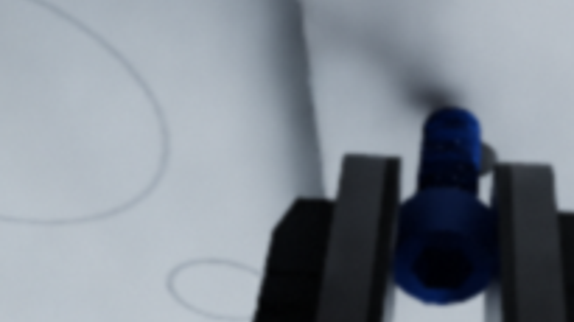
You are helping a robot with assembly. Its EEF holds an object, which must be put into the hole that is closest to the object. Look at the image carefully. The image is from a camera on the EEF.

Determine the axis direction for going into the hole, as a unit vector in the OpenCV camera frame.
[0.03, -0.74, 0.67]
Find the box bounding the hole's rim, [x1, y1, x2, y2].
[438, 139, 496, 178]
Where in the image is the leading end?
[451, 129]
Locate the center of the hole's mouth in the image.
[467, 159]
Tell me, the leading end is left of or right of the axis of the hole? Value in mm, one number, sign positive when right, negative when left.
-2.6
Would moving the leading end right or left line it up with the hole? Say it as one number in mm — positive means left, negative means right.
-2.6
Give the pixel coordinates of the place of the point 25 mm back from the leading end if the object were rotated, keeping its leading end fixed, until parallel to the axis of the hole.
[439, 276]
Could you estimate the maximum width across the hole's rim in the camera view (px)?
59 px
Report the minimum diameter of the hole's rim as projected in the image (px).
39 px
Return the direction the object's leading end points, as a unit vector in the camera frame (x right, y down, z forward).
[0.01, -0.61, 0.79]
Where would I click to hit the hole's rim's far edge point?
[465, 178]
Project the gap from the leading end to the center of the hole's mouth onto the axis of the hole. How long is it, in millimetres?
2.9 mm
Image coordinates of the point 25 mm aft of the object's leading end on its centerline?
[442, 252]
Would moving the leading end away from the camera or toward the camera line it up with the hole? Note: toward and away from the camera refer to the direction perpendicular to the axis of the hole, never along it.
away
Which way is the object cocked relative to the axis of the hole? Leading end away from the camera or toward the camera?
away
